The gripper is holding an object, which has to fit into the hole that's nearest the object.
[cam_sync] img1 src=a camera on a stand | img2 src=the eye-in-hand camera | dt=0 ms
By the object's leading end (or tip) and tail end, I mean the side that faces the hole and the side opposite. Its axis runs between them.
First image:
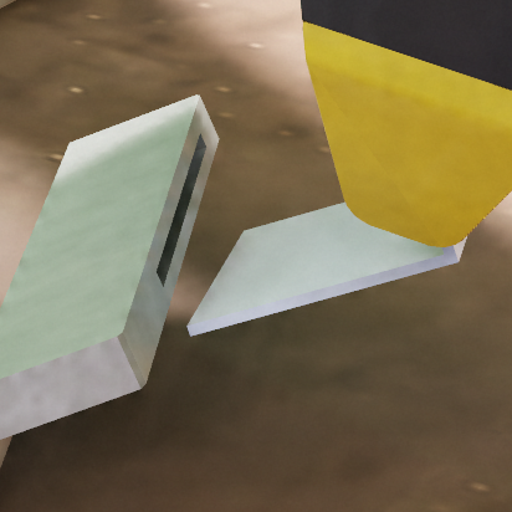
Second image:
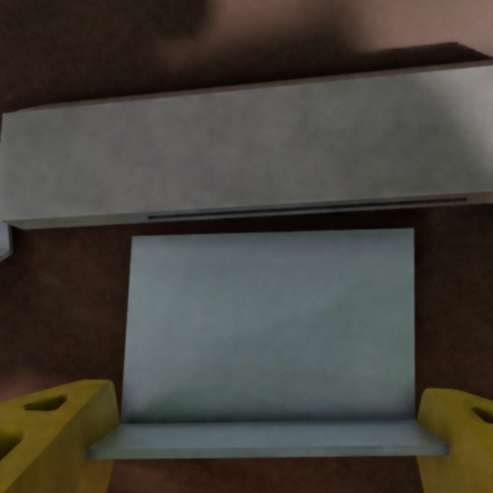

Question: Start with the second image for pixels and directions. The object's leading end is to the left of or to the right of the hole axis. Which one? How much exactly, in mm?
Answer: Left, 5.3 mm

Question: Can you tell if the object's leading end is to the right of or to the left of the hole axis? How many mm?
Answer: Left, 5.3 mm

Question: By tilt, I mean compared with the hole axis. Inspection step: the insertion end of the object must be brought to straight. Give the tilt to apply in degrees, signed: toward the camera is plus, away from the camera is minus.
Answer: -4°

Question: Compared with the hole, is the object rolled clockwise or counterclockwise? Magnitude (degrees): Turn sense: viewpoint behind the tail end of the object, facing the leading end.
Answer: Clockwise, 8°

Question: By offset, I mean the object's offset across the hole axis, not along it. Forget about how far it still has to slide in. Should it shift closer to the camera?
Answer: Yes

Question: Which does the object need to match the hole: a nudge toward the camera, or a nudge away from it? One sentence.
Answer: It needs a nudge toward the camera.
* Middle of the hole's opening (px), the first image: (182, 206)
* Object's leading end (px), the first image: (218, 280)
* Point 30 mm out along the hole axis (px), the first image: (378, 133)
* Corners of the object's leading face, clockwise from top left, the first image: (243, 230), (246, 240), (190, 336), (186, 326)
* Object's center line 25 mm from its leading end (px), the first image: (386, 231)
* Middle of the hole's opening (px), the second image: (298, 209)
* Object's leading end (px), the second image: (271, 232)
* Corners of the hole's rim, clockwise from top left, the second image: (143, 216), (470, 197), (467, 201), (148, 219)
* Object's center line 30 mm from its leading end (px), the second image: (275, 387)
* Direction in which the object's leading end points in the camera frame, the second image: [-0.02, -0.99, 0.13]
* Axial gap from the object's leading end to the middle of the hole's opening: 1.8 mm
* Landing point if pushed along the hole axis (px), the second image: (271, 223)
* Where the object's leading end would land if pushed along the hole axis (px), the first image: (206, 285)

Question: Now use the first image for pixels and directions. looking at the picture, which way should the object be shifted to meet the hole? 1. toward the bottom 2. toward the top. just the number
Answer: 2

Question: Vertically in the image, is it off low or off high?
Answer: Low
